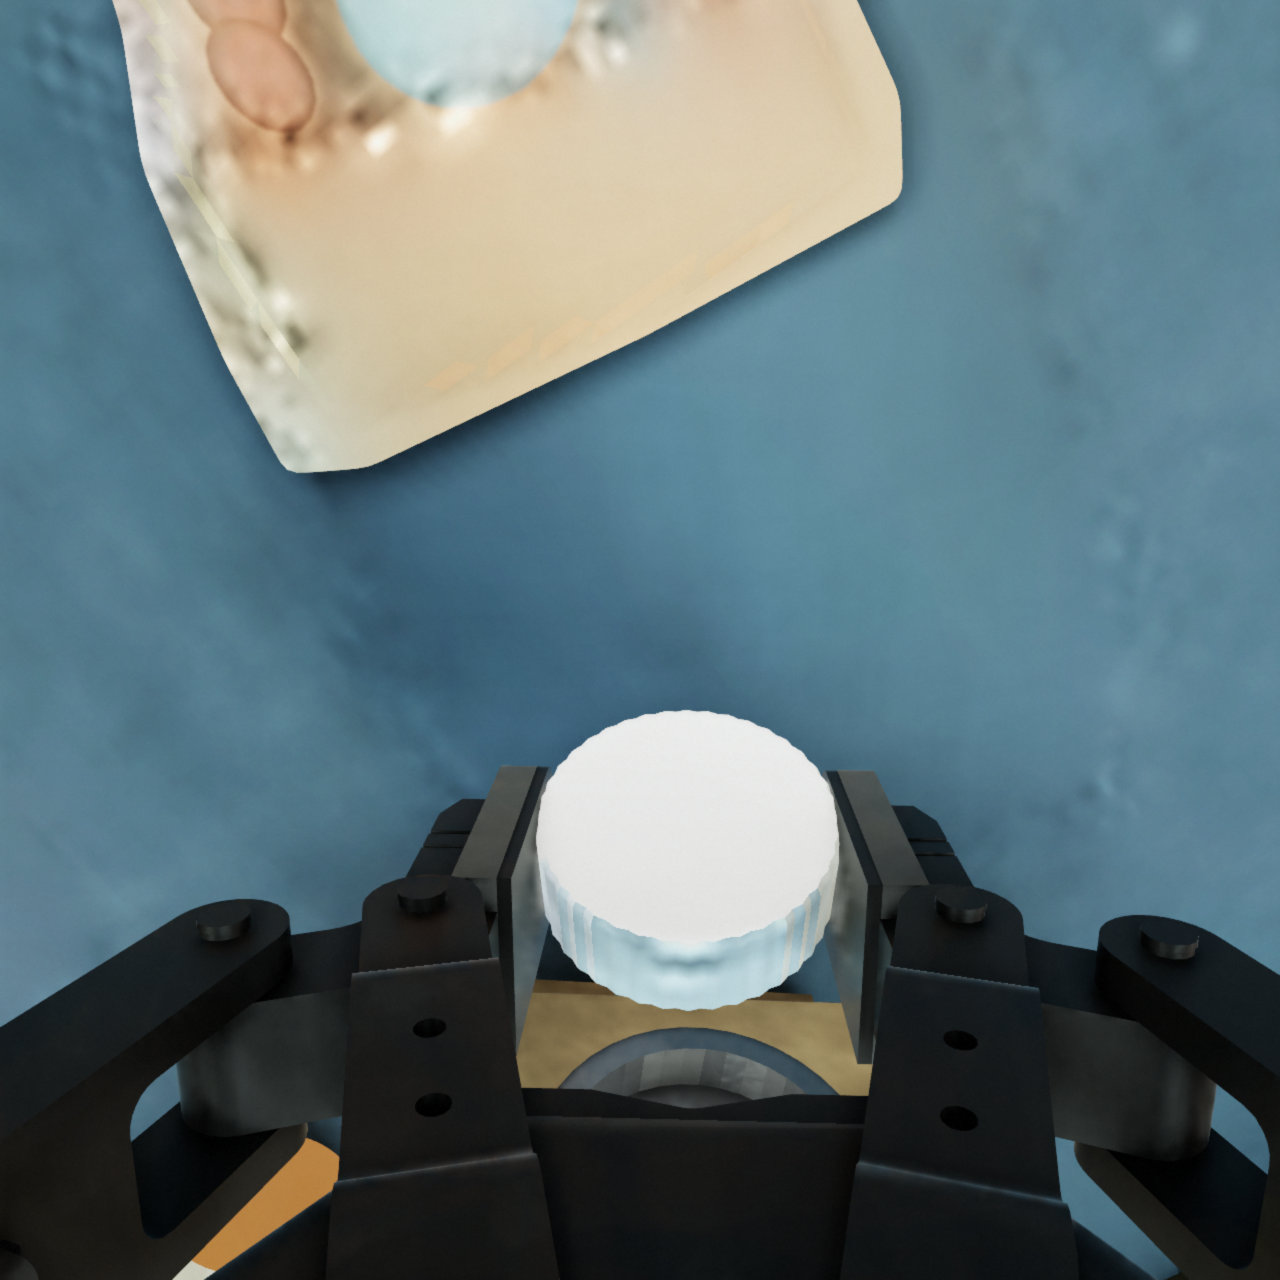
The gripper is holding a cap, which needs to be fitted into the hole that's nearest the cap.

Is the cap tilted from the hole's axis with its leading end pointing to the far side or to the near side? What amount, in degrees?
far side, 11.9°

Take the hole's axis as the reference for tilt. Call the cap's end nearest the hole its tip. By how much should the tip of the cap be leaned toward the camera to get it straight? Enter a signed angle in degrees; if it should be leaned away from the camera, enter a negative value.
11.9°

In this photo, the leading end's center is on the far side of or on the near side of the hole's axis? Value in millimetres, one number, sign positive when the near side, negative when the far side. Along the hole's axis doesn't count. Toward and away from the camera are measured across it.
-13.6

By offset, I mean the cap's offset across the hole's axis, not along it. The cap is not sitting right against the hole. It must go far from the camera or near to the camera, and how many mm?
Near to the camera, by 13.6 mm.

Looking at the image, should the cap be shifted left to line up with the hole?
No

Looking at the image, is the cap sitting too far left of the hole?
Yes
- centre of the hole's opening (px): [709, 1172]
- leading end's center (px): [686, 881]
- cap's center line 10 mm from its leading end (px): [687, 833]
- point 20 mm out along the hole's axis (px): [730, 1079]
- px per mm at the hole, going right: 7.1
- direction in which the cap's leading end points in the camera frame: [0.02, 0.75, 0.66]
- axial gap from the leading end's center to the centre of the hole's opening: 40.0 mm
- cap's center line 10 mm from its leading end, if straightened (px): [696, 823]
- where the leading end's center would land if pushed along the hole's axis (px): [653, 1076]
